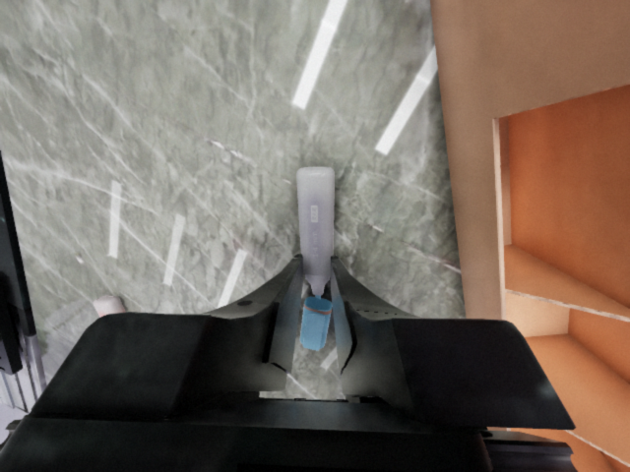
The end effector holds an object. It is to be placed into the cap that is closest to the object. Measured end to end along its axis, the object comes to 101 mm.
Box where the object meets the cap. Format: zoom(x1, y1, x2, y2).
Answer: zoom(270, 240, 370, 340)
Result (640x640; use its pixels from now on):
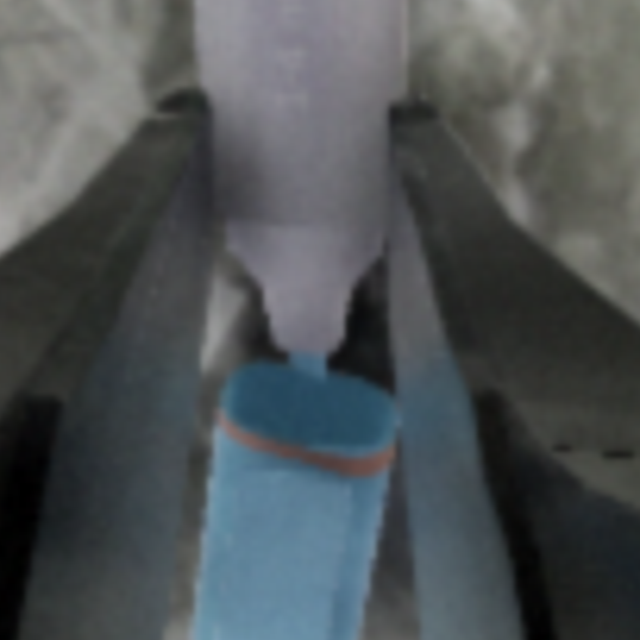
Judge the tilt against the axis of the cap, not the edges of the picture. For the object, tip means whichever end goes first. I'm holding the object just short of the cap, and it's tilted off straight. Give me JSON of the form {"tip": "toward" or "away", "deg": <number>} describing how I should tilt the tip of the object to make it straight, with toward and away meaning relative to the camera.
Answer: {"tip": "toward", "deg": 3}
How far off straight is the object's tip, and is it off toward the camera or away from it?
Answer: 3°, away from the camera
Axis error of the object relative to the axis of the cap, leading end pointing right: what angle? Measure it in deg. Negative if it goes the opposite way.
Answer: 8
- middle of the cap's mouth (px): (310,405)
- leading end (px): (315,375)
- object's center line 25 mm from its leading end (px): (312,212)
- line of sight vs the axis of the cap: 49°
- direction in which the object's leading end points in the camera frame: [0.02, 0.91, 0.41]
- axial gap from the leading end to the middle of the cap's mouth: 5.1 mm
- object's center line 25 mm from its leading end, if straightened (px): (341,209)
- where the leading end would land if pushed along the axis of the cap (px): (310,407)
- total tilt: 8°
